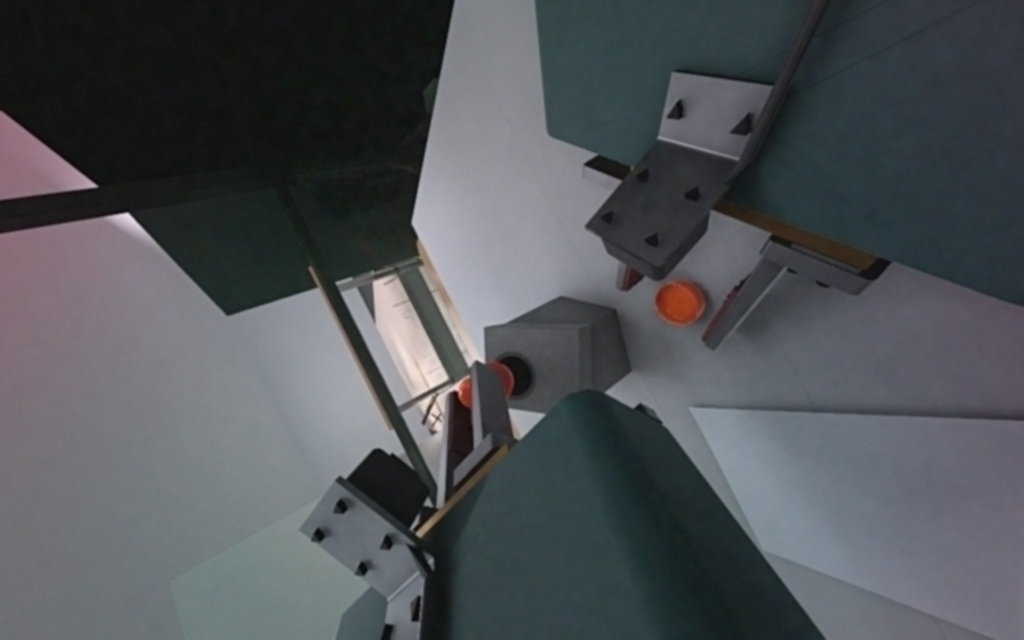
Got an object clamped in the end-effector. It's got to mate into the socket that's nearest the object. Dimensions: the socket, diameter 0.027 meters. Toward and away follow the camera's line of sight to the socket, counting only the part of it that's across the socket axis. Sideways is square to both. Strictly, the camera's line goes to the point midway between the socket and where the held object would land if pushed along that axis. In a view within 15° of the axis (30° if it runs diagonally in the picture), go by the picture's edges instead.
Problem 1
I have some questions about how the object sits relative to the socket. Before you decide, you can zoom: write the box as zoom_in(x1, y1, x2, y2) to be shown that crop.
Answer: zoom_in(460, 310, 570, 420)
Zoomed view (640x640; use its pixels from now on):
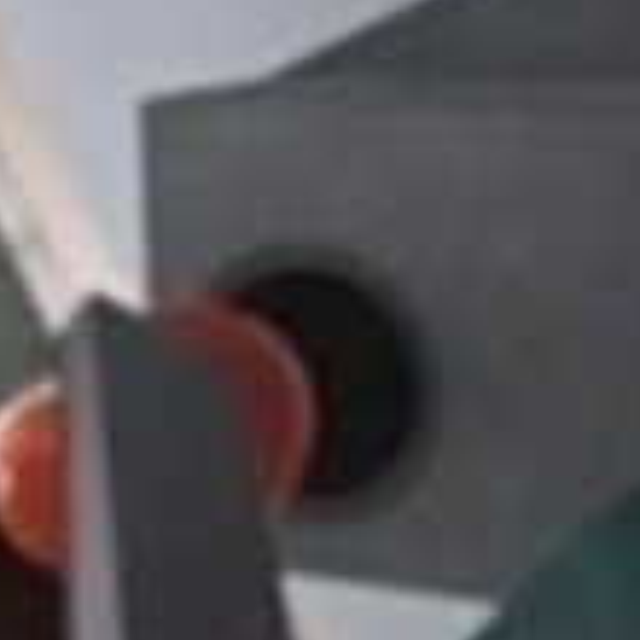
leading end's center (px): [227, 405]
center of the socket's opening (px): [307, 383]
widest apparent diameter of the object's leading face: 194 px
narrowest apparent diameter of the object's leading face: 163 px
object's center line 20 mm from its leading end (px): [136, 450]
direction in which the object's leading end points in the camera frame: [0.44, -0.06, 0.90]
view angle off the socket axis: 30 degrees
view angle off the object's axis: 32 degrees
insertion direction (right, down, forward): [0.44, -0.07, 0.90]
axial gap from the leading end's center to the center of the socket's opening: 3.0 mm
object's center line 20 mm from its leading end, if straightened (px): [135, 452]
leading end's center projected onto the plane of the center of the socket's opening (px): [239, 398]

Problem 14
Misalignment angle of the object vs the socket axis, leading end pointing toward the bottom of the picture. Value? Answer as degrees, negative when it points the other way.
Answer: 0

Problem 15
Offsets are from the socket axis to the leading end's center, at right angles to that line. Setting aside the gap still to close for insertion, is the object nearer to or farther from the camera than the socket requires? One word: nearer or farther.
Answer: farther

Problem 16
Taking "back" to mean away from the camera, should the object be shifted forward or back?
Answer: forward
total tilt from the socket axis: 1 degree
